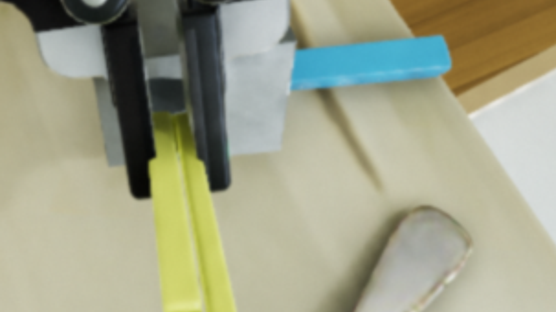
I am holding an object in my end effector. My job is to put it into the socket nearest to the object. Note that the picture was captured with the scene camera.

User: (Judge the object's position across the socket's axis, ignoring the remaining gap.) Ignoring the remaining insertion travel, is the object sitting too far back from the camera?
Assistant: No.

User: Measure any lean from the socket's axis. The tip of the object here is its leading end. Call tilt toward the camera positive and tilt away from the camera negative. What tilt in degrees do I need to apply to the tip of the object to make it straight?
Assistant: +8°

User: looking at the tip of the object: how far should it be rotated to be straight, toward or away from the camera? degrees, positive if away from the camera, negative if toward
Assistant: -8°
